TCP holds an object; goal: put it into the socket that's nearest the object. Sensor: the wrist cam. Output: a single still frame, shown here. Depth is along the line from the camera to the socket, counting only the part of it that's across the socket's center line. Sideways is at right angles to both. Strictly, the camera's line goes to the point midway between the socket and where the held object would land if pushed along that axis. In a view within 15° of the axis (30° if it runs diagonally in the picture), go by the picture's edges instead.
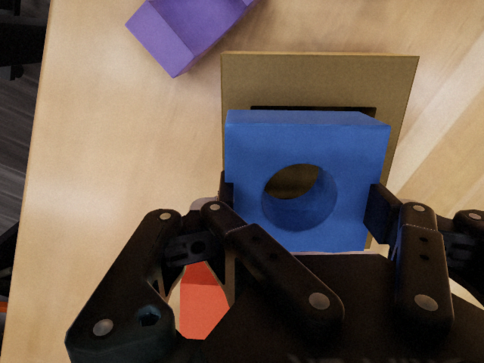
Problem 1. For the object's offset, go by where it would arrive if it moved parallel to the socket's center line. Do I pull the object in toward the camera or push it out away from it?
Push it out away from the camera, 6 mm.

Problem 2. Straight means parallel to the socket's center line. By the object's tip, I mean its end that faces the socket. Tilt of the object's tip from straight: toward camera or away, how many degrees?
Away, 2°

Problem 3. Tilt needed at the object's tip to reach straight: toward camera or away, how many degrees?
Toward, 2°

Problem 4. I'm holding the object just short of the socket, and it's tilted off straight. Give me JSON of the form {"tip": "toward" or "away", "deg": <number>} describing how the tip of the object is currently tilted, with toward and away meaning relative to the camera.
{"tip": "away", "deg": 2}

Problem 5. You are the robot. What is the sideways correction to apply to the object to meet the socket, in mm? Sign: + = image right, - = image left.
+12 mm

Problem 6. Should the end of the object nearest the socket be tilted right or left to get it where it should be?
right
